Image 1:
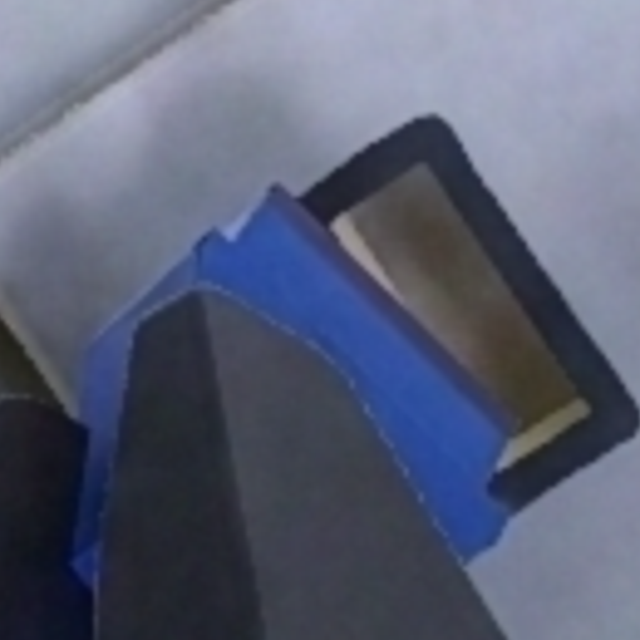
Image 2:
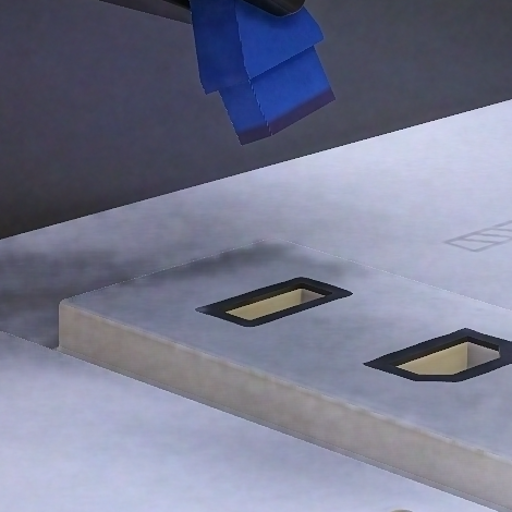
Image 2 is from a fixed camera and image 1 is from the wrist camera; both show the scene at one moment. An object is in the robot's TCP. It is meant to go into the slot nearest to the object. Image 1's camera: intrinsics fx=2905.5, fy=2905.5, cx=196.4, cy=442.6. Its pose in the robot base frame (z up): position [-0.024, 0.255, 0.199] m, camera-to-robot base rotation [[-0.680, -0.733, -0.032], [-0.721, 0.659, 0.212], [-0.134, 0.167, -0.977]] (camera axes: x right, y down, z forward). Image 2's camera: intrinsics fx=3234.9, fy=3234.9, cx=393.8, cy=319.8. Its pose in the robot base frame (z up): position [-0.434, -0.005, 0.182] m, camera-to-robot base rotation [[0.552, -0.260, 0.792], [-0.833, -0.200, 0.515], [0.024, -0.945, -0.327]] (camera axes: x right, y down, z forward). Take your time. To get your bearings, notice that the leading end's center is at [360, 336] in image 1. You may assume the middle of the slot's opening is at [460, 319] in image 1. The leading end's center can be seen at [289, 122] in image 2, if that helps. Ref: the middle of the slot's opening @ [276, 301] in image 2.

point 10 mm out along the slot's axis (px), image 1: [452, 339]
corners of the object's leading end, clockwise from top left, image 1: [201, 251], [277, 181], [521, 422], [439, 485]
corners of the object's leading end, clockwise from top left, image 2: [240, 145], [305, 109], [336, 99], [272, 135]
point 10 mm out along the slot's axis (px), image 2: [276, 241]
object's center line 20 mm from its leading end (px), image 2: [240, 4]
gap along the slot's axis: 28.3 mm
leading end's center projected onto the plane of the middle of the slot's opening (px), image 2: [286, 292]
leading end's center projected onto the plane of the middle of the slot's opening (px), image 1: [395, 277]

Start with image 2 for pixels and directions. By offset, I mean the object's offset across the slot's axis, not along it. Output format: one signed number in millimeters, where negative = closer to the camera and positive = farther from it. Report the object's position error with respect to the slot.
4.5

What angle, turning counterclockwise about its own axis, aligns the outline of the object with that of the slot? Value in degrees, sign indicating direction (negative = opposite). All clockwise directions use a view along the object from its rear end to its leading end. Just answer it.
-9.5

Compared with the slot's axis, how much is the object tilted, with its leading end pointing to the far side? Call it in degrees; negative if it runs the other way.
-9.4

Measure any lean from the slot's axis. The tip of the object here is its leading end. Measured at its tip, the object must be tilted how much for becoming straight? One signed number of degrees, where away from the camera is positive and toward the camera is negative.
+9.4°

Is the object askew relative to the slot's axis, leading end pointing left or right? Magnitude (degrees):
right, 23.3°

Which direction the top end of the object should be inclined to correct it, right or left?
It should be inclined to the right.
